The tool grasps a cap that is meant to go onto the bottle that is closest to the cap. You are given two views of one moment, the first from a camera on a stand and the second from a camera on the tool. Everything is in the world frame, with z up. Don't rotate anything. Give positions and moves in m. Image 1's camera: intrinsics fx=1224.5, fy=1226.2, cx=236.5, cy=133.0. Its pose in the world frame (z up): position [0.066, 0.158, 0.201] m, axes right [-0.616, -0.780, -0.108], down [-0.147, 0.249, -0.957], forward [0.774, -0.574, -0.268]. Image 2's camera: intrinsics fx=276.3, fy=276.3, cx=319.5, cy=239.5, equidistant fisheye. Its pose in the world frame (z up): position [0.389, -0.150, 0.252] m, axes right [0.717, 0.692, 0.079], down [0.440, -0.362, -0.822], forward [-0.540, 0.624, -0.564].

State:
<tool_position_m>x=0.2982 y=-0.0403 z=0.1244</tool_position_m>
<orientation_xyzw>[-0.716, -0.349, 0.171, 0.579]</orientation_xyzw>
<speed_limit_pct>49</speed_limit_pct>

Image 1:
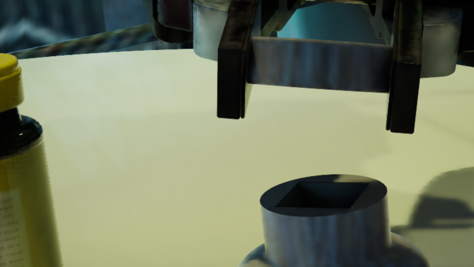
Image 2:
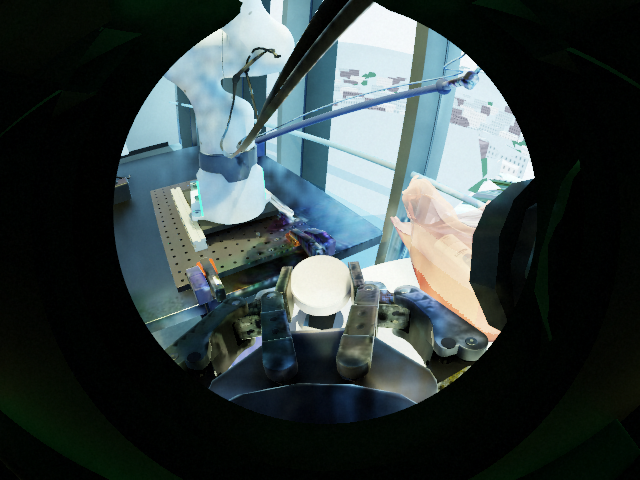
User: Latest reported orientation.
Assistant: [-0.716, -0.349, 0.171, 0.579]

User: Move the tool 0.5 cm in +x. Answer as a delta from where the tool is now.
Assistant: x=0.0050 y=0.0000 z=0.0000

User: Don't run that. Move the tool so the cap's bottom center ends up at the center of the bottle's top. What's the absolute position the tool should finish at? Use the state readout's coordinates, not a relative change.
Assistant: x=0.2994 y=-0.0392 z=0.0946
